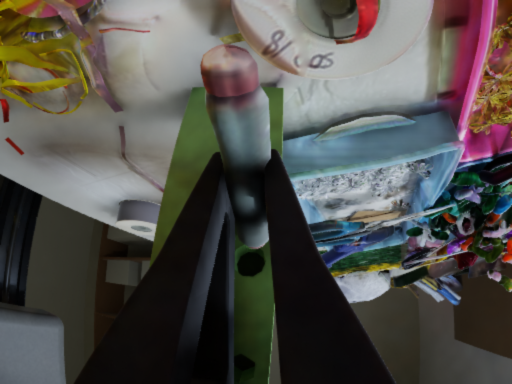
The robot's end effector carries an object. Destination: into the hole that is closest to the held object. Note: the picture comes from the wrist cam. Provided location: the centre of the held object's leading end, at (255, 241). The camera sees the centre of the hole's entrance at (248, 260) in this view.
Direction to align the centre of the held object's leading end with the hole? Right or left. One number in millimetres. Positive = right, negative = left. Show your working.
Leading end at (255, 241), hole at (248, 260)
Gap along the axis ≈ 0.9 mm
Pushed straight in, it lands at (255, 242)
Its miss has a component of 6.8 px right
Scale that way ≈ 2.65 px/mm
Offset = 6.8 / 2.65 = 2.6 mm
Answer: -2.6
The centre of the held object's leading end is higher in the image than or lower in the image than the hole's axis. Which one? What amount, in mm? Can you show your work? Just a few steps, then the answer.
Leading end at (255, 241), hole at (248, 260)
Gap along the axis ≈ 0.9 mm
Pushed straight in, it lands at (255, 242)
Its miss has a component of 17.7 px up in the image
Scale that way ≈ 2.59 px/mm
Offset = 17.7 / 2.59 = 6.8 mm
Answer: Higher, 6.8 mm
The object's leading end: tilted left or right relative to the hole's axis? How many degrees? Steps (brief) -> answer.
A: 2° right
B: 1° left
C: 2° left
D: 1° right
Leading end at (255, 241)
50 mm back along its center line: (240, 140)
If it were straight, that would be at (246, 186)
The difference has a component of 7.5 px left
At about 4.82 px/mm, that's 7.5 / 4.82 = 1.6 mm
Its tail end leans asin(1.6 / 50) = 2° that way, so its leading end points right
Answer: A
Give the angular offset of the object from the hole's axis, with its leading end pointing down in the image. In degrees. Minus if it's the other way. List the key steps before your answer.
Leading end at (255, 241)
50 mm back along its center line: (240, 140)
If it were straight, that would be at (246, 186)
The difference has a component of 49.6 px up in the image
At about 4.17 px/mm, that's 49.6 / 4.17 = 11.9 mm
Its tail end leans asin(11.9 / 50) = 14° that way, so its leading end points down in the image
Answer: +14
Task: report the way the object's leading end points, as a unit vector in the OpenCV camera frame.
[0.07, 0.61, 0.79]
